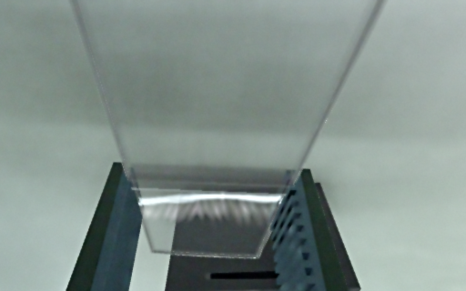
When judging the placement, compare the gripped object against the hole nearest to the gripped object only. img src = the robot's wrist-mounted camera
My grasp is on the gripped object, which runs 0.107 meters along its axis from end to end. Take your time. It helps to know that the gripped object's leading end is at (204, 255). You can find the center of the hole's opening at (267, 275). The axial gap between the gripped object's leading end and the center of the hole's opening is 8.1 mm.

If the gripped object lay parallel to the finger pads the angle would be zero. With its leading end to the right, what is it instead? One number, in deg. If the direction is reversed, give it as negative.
0
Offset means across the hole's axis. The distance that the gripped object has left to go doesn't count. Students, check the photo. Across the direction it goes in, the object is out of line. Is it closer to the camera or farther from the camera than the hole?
Farther
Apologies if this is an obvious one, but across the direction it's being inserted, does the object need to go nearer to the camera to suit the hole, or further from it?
nearer
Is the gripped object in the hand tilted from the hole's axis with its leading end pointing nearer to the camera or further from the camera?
Further
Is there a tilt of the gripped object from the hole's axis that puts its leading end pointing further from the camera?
Yes
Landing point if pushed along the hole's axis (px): (206, 264)
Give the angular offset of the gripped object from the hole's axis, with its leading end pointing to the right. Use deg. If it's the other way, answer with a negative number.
-10
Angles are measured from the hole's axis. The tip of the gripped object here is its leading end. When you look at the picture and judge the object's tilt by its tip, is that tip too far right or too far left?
The tip is too far left.
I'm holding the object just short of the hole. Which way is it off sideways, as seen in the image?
Left.
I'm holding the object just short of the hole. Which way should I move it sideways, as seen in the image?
Right.
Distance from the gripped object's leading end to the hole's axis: 29 mm
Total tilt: 16°
